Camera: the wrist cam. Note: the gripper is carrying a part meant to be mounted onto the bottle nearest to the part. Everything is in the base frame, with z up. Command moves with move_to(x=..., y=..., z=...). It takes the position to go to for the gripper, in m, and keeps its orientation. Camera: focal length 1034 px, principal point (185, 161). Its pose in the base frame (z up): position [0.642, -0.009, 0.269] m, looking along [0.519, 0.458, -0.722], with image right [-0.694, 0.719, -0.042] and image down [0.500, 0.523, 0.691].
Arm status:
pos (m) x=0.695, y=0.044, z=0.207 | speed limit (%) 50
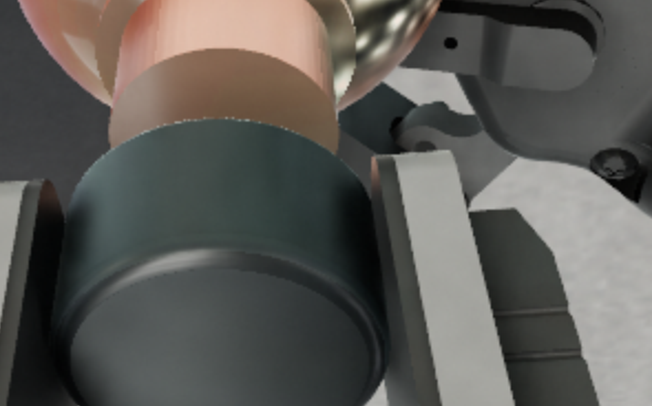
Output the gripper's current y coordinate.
0.044 m
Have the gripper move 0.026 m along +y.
move_to(x=0.695, y=0.070, z=0.207)
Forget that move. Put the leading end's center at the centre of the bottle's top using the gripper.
move_to(x=0.695, y=0.044, z=0.193)
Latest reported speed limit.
50%
